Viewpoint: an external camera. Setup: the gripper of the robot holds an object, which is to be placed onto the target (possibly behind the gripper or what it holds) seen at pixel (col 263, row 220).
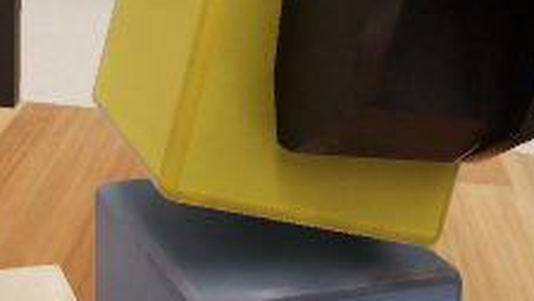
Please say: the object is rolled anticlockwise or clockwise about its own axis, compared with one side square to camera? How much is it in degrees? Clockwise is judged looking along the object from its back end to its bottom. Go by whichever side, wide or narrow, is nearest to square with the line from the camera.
Anticlockwise, 26 deg

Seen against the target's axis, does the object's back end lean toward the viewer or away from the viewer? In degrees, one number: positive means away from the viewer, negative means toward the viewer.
6

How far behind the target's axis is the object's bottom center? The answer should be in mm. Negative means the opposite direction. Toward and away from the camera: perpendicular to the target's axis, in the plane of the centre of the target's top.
-0.7

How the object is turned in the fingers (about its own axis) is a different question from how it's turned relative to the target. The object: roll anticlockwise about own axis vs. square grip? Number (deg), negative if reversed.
-8

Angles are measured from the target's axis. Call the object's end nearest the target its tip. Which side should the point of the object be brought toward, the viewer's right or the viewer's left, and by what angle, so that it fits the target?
The viewer's right, 12°

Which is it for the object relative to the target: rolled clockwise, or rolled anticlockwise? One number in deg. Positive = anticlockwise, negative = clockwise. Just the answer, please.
-5
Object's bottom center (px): (246, 171)
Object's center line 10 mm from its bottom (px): (270, 81)
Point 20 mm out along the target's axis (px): (270, 39)
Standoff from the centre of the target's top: 5.6 mm
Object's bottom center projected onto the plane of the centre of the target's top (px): (244, 221)
